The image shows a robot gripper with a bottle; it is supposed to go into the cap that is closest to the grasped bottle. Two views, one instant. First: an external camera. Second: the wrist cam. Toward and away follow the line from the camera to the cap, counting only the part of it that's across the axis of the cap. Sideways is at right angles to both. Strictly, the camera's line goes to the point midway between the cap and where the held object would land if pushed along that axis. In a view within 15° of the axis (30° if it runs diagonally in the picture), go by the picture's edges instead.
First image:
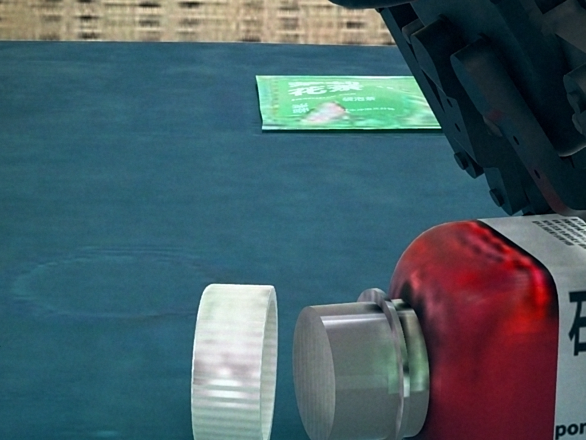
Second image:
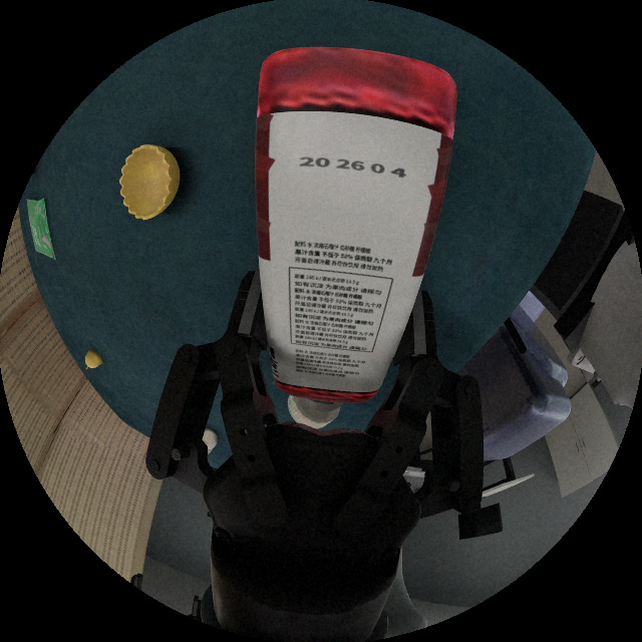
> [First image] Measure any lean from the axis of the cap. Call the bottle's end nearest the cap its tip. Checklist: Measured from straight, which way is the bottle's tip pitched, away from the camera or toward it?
The tip is pitched 22° toward the camera.
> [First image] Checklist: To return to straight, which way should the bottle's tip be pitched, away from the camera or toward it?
The tip should be pitched 22° away from the camera.
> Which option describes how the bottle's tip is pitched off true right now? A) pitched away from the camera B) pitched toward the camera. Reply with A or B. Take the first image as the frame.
B
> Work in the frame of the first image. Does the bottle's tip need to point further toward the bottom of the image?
No
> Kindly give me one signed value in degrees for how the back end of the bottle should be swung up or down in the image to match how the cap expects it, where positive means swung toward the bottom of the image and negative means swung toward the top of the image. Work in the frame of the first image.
+8°
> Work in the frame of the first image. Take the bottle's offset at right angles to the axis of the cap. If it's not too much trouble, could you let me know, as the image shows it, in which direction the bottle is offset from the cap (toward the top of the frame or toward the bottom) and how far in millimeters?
Toward the bottom of the frame, 0.6 mm
